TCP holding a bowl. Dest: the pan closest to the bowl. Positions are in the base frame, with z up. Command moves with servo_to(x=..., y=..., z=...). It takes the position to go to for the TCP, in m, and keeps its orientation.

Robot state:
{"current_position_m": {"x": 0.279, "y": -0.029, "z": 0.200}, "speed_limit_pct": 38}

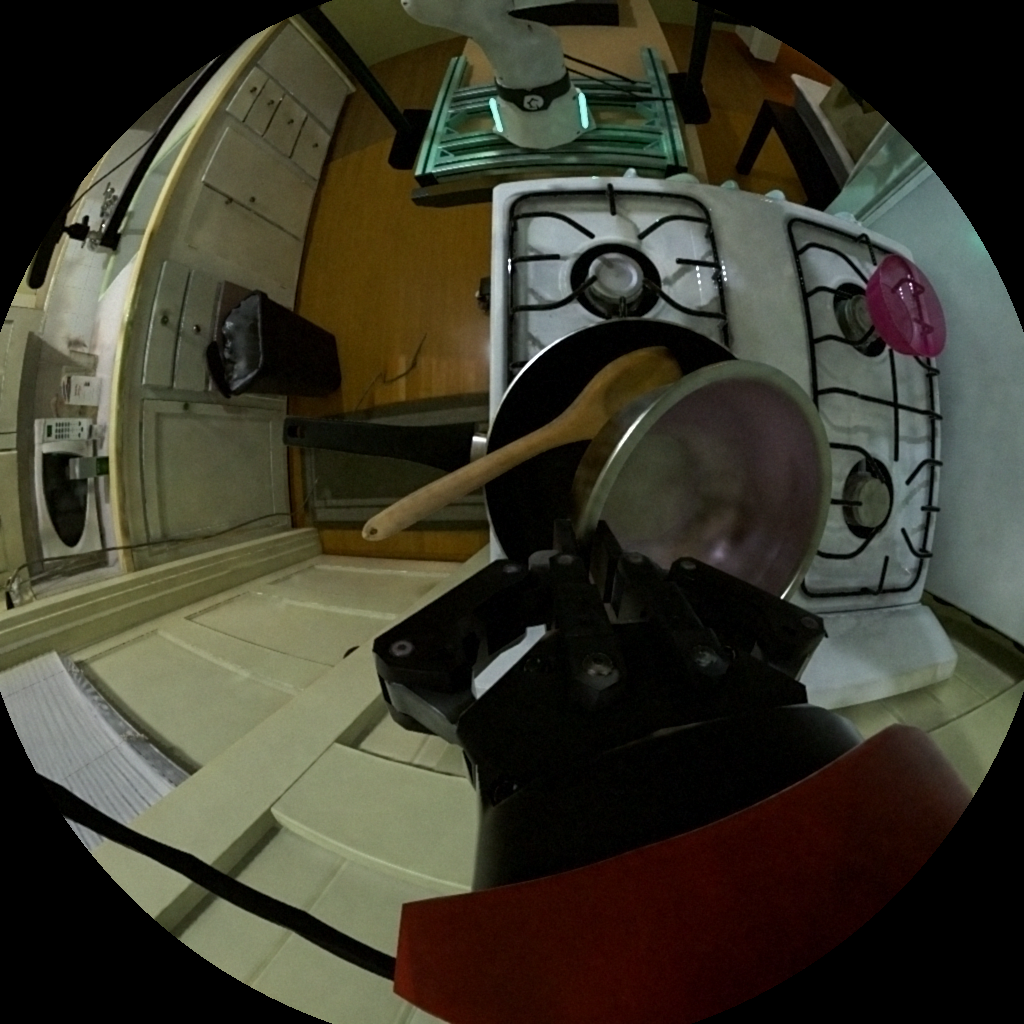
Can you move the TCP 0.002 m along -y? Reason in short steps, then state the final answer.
Now at {"x": 0.279, "y": -0.029, "z": 0.200}
Move by {"x": 0.000, "y": -0.002, "z": 0.000}
x: 0.279 + 0.000 = 0.279
y: -0.029 - 0.002 = -0.031
z: 0.200 + 0.000 = 0.200
So: servo_to(x=0.279, y=-0.031, z=0.200)
